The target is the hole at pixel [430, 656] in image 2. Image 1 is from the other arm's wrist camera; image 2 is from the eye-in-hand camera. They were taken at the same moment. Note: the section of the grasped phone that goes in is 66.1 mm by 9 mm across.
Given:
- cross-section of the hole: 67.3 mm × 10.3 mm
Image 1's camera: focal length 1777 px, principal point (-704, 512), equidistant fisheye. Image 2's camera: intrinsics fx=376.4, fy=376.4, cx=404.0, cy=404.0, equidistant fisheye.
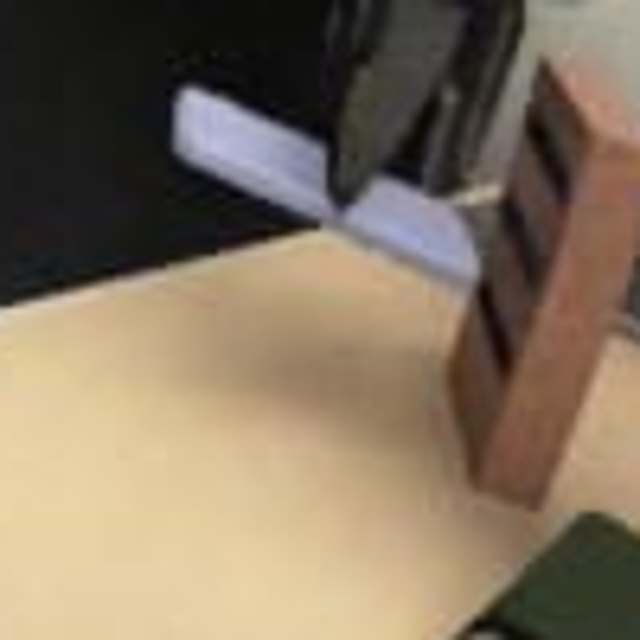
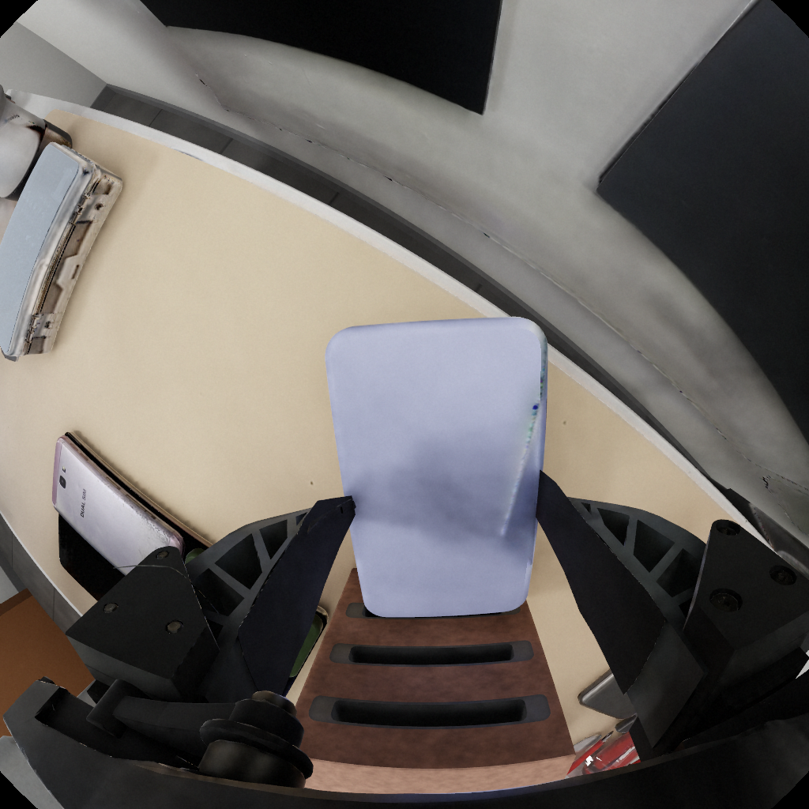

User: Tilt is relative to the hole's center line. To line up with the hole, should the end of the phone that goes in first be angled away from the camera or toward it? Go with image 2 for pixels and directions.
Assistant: toward

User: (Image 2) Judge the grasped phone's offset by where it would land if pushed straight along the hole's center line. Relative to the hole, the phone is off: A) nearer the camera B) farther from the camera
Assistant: B

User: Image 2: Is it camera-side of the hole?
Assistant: No.

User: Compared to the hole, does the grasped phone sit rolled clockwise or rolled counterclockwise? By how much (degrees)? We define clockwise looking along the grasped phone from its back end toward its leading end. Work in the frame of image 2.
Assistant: 1.0° counterclockwise

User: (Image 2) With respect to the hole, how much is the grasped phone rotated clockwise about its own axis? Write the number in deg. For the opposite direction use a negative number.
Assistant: -1.0

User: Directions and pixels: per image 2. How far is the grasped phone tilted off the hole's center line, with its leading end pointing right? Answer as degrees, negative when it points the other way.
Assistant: 0.3

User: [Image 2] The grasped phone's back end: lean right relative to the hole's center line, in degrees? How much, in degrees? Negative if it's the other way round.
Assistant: -0.3
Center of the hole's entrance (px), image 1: (520, 239)
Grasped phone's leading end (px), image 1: (468, 254)
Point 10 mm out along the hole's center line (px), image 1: (494, 231)
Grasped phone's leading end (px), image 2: (445, 610)
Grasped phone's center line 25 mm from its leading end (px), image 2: (445, 567)
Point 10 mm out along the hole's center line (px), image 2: (430, 639)
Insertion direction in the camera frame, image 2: [0.06, 0.99, 0.11]
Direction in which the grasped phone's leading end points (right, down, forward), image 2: [0.07, 0.96, 0.28]
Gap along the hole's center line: 15 mm
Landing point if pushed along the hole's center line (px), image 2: (446, 636)
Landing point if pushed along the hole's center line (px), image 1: (507, 266)
